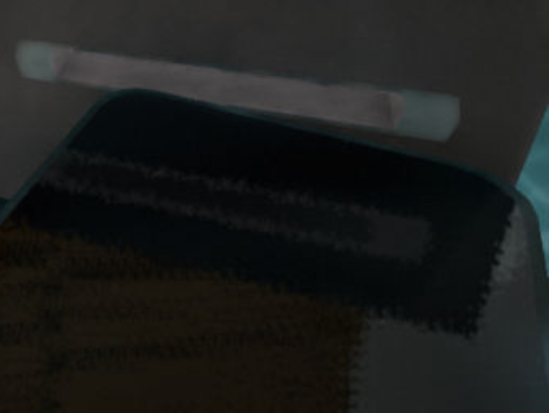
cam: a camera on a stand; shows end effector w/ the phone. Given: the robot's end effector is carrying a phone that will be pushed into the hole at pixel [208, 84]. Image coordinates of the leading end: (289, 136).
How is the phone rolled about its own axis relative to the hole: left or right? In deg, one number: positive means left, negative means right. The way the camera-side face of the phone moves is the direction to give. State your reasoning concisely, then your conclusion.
Across its leading end, its midline runs from (135, 98) to (489, 186)
Matched to the hole, that would run from (135, 97) to (489, 187)
So it's rolled about 0°
Answer: 0
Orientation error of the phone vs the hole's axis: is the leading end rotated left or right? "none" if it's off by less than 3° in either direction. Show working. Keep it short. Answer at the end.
Leading end at (289, 136)
50 mm back along its center line: (224, 313)
If it were straight, that would be at (277, 346)
The difference has a component of 57.7 px left
At about 7.27 px/mm, that's 57.7 / 7.27 = 7.9 mm
Its tail end leans asin(7.9 / 50) = 9° that way, so its leading end points right
Answer: right
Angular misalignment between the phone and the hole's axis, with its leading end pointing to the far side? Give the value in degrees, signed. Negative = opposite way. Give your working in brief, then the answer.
If it were straight, the phone would be seen about 39° from end-on
It's seen about 35° from end-on
Its tail end leans 39 - 35 = 4° to the near side, so its leading end points to the far side
Answer: +4
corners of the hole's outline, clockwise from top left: (47, 46), (410, 94), (400, 130), (50, 77)
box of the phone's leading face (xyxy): [135, 82, 496, 204]
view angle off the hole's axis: 35°
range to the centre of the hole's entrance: 15.6 cm
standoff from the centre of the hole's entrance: 14.6 mm
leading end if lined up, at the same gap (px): (199, 121)
